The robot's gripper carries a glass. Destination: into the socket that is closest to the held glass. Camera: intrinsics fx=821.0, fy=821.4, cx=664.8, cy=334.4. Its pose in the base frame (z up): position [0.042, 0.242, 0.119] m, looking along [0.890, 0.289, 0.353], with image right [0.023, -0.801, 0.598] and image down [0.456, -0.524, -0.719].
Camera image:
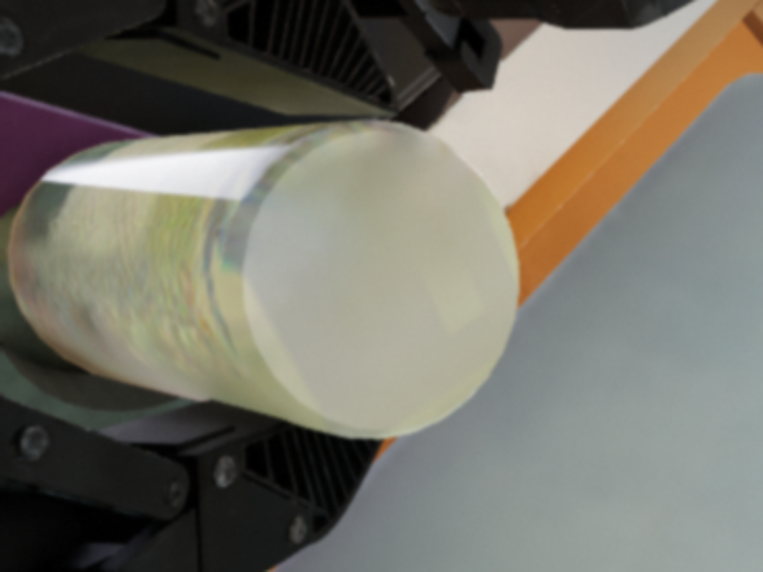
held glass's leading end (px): (160, 264)
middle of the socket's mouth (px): (135, 306)
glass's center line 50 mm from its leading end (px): (228, 269)
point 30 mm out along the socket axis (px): (166, 332)
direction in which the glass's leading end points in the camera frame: [-0.73, -0.08, 0.67]
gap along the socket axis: 29.3 mm
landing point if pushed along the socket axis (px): (130, 242)
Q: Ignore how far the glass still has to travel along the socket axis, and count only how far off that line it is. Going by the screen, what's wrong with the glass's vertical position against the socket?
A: It's high
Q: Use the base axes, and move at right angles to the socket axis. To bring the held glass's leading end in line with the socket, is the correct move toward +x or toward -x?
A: +x
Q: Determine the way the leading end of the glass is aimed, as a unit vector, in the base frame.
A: [0.55, 0.83, -0.14]
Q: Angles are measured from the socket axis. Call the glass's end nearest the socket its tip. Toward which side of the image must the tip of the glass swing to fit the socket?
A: Right
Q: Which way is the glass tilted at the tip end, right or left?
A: Left
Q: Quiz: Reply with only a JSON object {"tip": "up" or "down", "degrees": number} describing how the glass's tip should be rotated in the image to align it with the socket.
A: {"tip": "up", "degrees": 10.9}
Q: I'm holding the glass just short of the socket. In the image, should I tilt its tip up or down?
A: Up
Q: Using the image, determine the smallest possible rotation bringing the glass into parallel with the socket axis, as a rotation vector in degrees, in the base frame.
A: [7, -4, 8]
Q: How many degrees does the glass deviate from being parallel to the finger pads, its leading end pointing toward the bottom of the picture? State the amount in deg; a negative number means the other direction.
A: -0.4
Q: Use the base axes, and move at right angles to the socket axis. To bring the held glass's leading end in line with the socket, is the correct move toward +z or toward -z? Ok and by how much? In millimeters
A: -z, 12.9 mm
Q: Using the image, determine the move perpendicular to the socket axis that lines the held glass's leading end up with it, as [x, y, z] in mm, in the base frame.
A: [13.6, -6.5, -12.9]
